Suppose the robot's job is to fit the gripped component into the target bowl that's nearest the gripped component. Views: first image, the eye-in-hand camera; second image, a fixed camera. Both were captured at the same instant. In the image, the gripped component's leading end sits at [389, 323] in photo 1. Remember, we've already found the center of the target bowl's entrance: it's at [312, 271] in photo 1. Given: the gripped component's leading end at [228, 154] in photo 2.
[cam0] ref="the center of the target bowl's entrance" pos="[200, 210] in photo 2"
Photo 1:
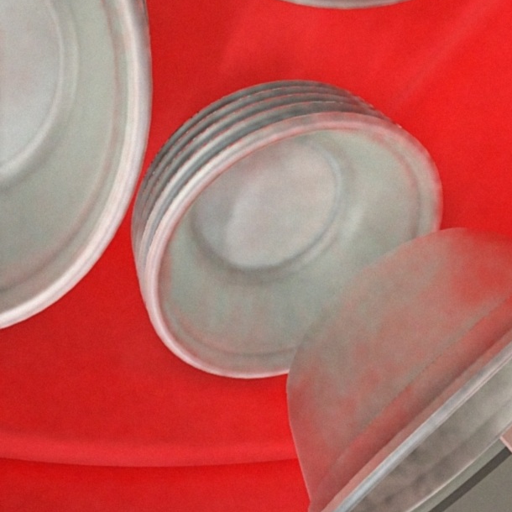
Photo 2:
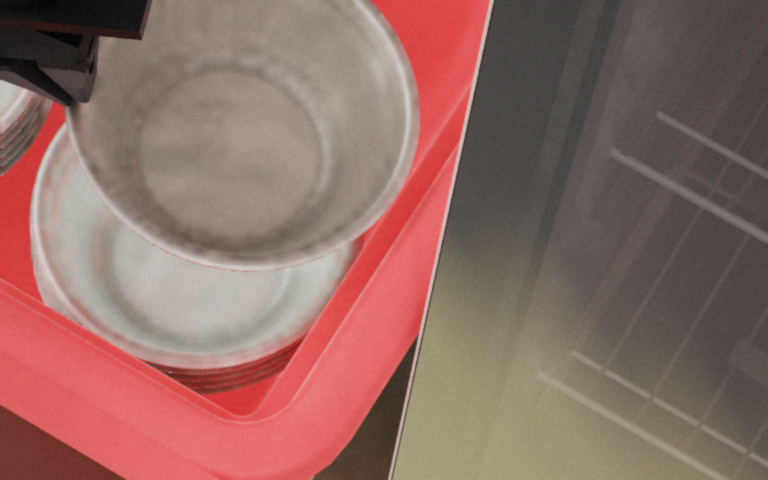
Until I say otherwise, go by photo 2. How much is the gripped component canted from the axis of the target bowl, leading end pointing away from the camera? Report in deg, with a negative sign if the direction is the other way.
+1
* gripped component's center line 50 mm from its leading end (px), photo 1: [478, 417]
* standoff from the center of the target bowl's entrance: 44.2 mm
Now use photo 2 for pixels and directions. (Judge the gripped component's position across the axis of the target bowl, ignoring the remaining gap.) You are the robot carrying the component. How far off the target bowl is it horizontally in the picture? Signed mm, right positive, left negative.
+11.3 mm
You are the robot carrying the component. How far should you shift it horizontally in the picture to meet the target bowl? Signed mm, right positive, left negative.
-11.3 mm
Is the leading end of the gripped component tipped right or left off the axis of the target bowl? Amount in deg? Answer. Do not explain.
left, 6°
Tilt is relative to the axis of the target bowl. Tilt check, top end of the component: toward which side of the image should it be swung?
Left
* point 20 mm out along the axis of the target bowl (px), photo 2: [200, 192]
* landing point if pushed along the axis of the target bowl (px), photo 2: [226, 195]
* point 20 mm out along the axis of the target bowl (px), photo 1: [332, 301]
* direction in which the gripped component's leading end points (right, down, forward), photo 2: [-0.17, 0.37, 0.92]
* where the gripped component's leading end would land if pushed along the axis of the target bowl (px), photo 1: [337, 254]
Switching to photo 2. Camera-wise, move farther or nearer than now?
Nearer
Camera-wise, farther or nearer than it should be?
Farther
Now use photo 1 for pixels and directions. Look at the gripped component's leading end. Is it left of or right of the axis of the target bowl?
right
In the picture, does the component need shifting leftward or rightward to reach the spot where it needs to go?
It needs shifting leftward.
